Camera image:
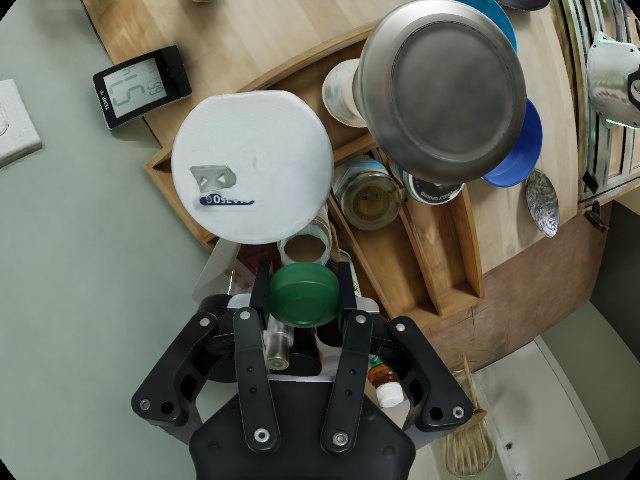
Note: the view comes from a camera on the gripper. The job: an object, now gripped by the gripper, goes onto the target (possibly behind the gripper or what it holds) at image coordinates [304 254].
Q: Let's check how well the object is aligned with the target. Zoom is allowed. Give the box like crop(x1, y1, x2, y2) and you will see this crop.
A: crop(220, 180, 370, 330)
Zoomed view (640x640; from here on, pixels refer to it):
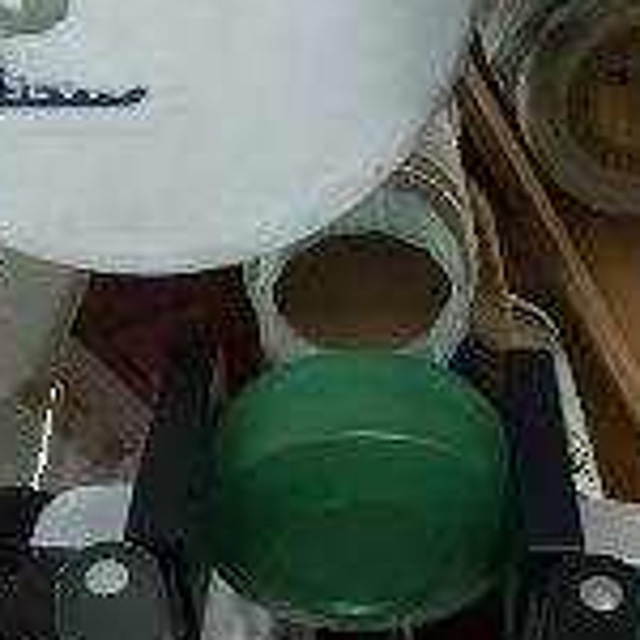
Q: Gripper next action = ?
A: Tilt the object's back end 7 deg towards the camera, pivoting on its leading end. Then guide it straight on.
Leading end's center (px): (360, 456)
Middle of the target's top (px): (362, 317)
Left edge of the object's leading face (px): (213, 457)
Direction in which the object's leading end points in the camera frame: [-0.05, -0.61, 0.79]
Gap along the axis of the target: 35.0 mm
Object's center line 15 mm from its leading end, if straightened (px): (361, 532)
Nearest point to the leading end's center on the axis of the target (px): (364, 457)
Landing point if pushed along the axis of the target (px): (358, 316)
